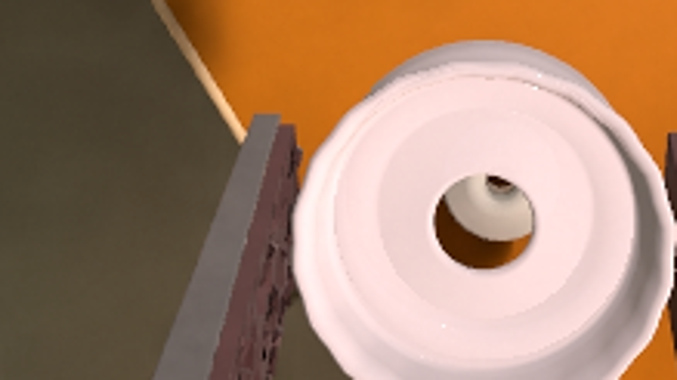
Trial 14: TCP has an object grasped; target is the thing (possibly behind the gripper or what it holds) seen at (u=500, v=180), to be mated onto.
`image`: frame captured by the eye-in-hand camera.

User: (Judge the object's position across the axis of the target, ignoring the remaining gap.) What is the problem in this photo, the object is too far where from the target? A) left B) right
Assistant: A
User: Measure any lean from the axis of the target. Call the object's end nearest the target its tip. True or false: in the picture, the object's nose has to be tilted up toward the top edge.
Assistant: False
